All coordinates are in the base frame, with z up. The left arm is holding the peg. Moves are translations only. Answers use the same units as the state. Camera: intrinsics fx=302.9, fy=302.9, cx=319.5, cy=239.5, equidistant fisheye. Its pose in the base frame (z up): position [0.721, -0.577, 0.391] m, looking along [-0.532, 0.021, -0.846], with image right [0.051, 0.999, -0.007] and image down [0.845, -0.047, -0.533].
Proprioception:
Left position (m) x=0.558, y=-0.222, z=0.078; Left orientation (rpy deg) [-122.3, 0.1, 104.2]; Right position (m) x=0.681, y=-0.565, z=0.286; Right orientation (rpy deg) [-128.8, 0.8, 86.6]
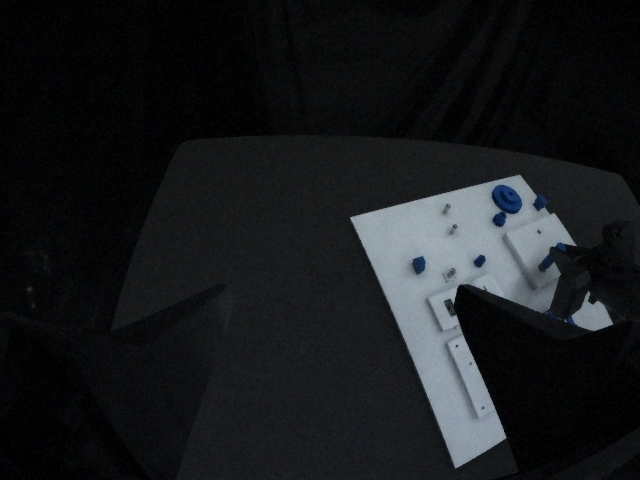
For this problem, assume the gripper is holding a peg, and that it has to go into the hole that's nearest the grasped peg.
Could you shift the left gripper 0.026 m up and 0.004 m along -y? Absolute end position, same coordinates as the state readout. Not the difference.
x=0.558, y=-0.226, z=0.104
